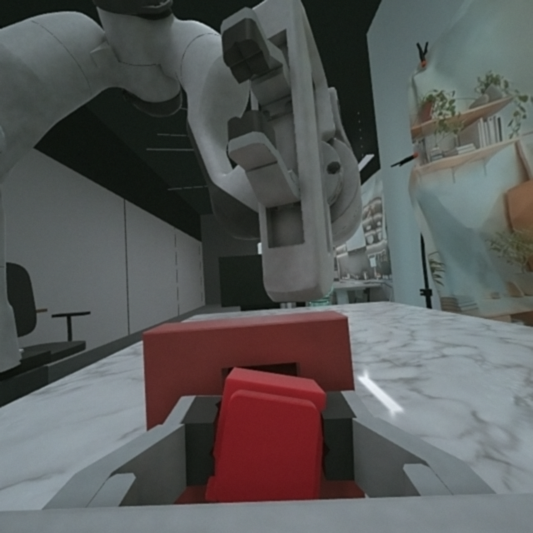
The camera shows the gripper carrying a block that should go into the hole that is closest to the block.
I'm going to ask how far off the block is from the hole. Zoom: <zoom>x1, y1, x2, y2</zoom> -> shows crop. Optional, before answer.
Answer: <zoom>170, 340, 360, 530</zoom>
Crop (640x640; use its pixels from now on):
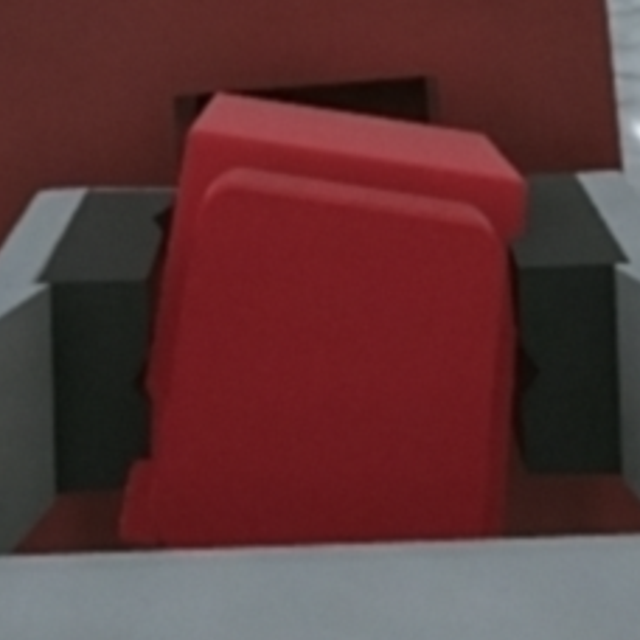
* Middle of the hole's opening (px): [315, 222]
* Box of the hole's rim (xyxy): [172, 74, 460, 373]
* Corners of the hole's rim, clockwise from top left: [172, 95], [437, 74], [460, 351], [190, 373]
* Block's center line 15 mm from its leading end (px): [332, 329]
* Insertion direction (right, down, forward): [0.00, 0.06, 1.00]
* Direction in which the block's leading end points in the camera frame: [-0.01, 0.25, 0.97]
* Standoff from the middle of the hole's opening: 7.0 mm
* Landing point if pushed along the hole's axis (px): [330, 230]
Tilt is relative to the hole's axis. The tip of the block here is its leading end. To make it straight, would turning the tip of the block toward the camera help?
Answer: Yes
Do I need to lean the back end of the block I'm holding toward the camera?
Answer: No.
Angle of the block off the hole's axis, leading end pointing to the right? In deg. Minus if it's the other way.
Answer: 0
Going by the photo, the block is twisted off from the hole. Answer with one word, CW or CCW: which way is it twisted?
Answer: CW
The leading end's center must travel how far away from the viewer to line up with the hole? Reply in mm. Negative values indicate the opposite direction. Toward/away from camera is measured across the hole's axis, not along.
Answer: -1.0
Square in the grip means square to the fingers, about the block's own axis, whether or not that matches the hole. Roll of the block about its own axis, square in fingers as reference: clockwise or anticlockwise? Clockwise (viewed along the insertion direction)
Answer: Clockwise
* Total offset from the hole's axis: 2.0 mm
